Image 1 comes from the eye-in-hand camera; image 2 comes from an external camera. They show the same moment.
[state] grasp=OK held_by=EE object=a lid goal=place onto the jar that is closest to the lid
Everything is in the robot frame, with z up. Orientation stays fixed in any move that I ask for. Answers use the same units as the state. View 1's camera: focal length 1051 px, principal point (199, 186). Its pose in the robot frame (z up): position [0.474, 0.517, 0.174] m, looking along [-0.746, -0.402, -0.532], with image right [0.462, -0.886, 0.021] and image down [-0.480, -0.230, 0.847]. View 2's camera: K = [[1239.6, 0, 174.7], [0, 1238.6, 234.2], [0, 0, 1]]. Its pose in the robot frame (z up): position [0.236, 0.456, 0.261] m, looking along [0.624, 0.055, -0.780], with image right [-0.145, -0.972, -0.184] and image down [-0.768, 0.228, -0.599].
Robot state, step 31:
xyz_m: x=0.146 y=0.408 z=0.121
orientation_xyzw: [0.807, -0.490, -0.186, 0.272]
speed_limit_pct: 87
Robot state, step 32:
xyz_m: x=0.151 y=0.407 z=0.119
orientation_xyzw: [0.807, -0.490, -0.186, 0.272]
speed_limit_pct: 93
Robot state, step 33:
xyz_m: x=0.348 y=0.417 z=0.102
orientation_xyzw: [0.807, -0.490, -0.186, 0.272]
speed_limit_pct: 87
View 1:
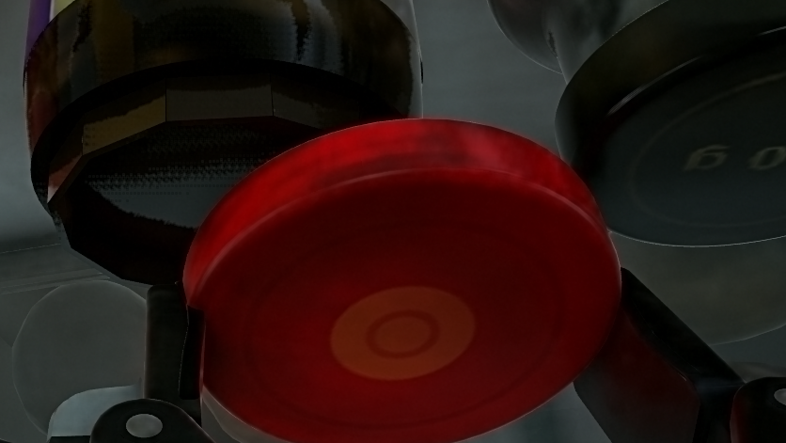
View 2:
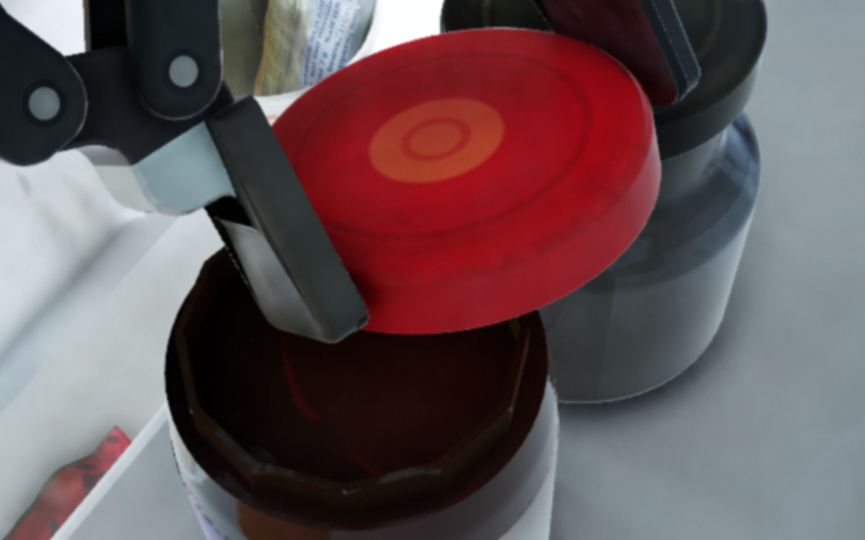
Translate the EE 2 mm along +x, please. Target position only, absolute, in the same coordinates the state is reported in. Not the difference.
x=0.350 y=0.417 z=0.102
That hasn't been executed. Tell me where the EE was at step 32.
x=0.151 y=0.407 z=0.119
